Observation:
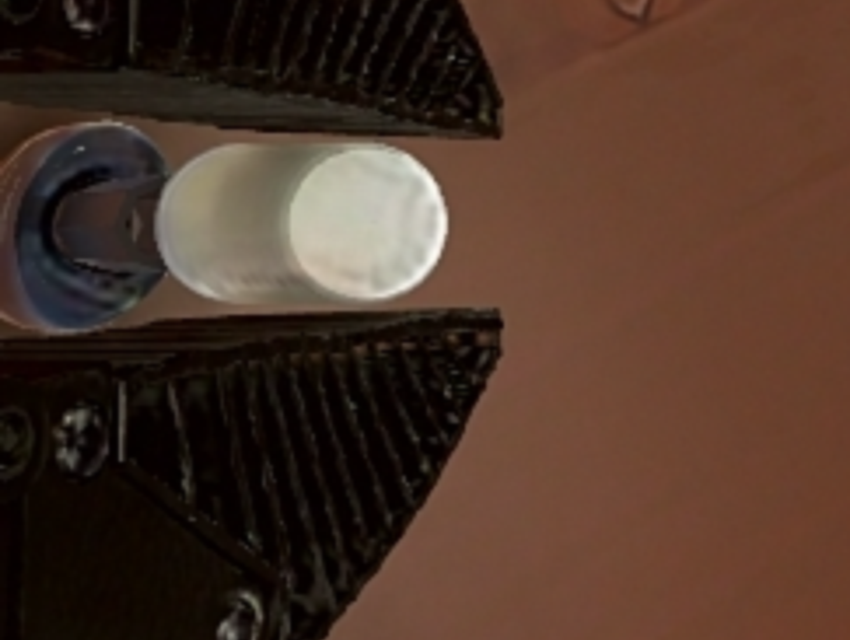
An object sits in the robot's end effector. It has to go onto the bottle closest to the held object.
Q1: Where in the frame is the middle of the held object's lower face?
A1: (241, 223)
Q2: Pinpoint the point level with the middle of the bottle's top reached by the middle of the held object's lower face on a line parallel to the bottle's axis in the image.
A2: (133, 226)
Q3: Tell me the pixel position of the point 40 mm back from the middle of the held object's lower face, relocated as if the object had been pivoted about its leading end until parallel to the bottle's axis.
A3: (358, 219)
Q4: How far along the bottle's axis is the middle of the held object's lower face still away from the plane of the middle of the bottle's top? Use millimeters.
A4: Hard to tell when looking along the axis: roughly 40 to 68 mm. A side view would help.
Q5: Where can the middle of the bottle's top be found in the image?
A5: (169, 223)
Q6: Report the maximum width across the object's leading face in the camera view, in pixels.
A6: 171 px
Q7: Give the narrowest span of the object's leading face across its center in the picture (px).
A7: 158 px
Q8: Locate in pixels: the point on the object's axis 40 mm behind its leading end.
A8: (355, 223)
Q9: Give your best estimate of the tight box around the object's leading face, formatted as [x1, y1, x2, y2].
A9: [154, 143, 324, 302]
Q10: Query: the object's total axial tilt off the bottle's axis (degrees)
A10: 1°
